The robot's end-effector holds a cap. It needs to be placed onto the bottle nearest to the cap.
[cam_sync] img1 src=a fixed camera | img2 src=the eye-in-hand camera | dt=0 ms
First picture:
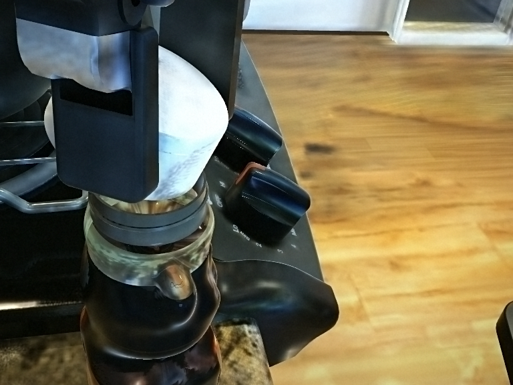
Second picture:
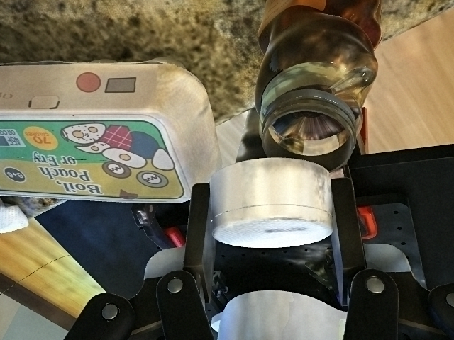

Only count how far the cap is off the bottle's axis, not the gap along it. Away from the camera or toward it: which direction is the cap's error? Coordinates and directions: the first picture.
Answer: Toward the camera.
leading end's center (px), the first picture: (125, 141)
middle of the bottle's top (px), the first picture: (149, 178)
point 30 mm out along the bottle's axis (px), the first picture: (147, 85)
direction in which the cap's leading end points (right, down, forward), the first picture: [-0.50, 0.68, 0.54]
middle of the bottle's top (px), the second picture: (306, 144)
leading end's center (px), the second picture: (269, 180)
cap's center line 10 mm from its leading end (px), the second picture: (270, 208)
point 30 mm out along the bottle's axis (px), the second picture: (300, 208)
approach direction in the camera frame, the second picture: [0.19, -0.72, 0.67]
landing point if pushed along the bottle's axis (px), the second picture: (276, 142)
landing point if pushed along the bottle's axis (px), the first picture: (128, 200)
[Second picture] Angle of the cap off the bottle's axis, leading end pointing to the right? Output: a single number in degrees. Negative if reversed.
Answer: -11
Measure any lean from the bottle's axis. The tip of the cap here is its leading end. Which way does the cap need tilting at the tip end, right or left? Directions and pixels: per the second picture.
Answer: Right
